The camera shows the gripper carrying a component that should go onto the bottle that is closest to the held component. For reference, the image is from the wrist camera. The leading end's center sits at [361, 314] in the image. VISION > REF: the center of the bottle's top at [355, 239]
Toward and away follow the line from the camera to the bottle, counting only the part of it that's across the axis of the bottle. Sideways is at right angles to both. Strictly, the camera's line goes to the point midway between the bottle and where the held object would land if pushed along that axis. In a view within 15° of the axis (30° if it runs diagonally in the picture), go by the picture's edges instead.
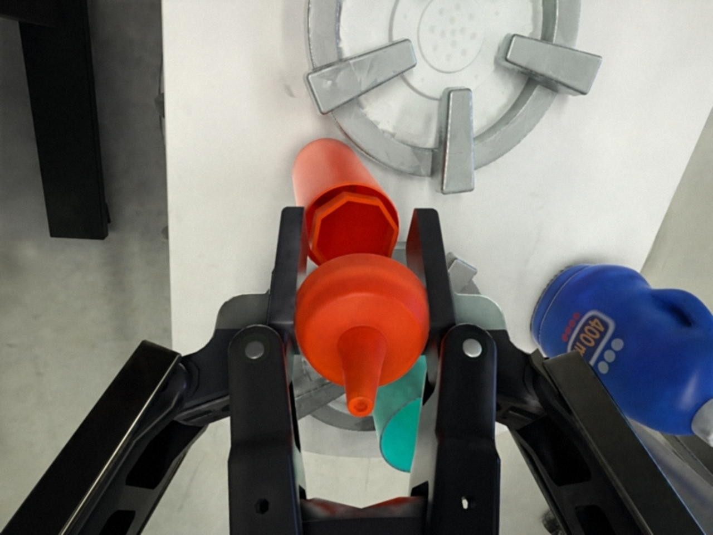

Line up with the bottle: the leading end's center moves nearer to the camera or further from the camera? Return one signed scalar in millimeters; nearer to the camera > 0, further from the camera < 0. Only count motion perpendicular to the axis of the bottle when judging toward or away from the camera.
5.5
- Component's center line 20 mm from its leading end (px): [364, 363]
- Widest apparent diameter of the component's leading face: 136 px
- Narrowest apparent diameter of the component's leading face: 116 px
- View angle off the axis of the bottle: 23°
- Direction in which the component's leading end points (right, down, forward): [-0.02, -0.42, 0.91]
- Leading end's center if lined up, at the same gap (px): [382, 283]
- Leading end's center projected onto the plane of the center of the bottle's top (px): [339, 264]
